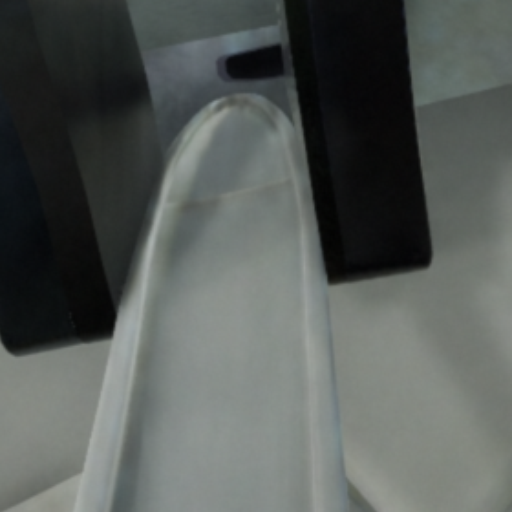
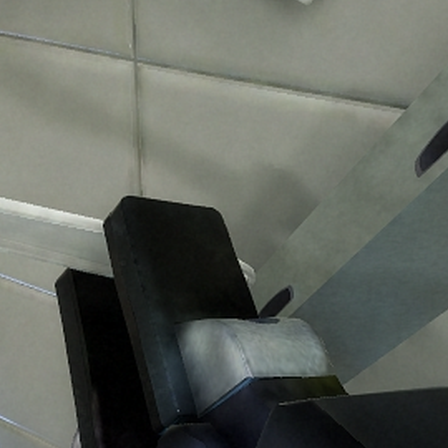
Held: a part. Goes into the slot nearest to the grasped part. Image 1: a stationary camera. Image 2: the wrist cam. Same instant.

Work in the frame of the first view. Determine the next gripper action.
Swing the part's tail end 5 degrees right and 5 degrees away from the camera, pivoting on its leading end. Move the part 0.0074 m right. Then slide it straight in.
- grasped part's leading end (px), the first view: (234, 101)
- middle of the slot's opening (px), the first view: (283, 59)
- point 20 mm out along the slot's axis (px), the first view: (316, 122)
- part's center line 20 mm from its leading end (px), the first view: (229, 179)
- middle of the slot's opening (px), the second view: (270, 310)
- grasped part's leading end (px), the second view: (252, 281)
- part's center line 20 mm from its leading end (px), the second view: (167, 262)
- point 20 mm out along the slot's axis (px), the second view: (186, 293)
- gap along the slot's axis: 0.0088 m
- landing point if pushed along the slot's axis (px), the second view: (288, 289)
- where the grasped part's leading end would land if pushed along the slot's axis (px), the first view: (228, 75)
